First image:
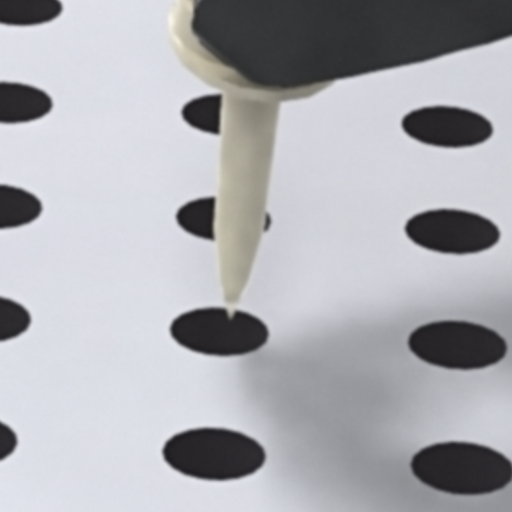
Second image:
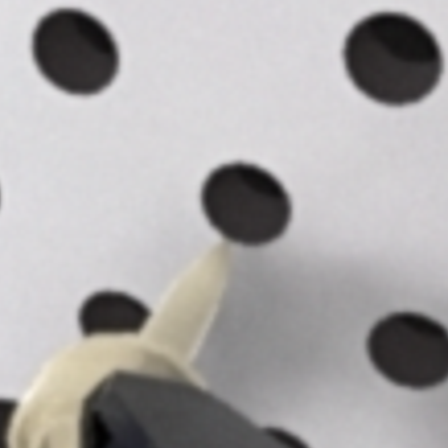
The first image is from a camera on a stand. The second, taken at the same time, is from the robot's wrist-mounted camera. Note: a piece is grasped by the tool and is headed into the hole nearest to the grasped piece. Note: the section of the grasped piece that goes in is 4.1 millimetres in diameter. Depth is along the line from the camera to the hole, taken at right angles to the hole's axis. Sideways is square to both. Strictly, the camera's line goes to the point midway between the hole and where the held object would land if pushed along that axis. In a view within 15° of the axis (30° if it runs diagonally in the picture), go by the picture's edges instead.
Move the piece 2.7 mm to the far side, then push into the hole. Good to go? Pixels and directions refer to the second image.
No. That move goes the wrong way. Tilt the piece's rear end 3.1° to the near side, pivoting on its leading end. Shift the piece 2.7 mm to the near side. Then guide it straight in.

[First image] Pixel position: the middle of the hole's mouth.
[219, 331]

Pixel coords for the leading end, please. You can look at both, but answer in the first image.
[230, 320]

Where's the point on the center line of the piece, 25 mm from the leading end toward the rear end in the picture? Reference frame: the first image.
[250, 107]

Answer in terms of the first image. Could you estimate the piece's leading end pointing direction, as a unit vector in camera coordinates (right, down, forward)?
[-0.07, 0.85, 0.53]

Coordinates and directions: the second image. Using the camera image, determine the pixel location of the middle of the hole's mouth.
[245, 204]

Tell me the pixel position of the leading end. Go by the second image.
[230, 237]

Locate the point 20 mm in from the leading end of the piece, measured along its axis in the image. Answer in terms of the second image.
[165, 347]

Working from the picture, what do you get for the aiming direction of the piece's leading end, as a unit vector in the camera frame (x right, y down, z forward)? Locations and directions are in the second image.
[0.29, -0.47, 0.83]

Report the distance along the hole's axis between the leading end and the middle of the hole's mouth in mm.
2.8 mm

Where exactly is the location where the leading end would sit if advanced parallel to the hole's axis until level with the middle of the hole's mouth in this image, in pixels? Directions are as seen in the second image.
[238, 224]

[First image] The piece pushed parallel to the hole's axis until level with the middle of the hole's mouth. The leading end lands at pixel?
[228, 344]

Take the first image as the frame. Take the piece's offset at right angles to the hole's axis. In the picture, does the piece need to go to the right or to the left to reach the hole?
It needs to go to the left.
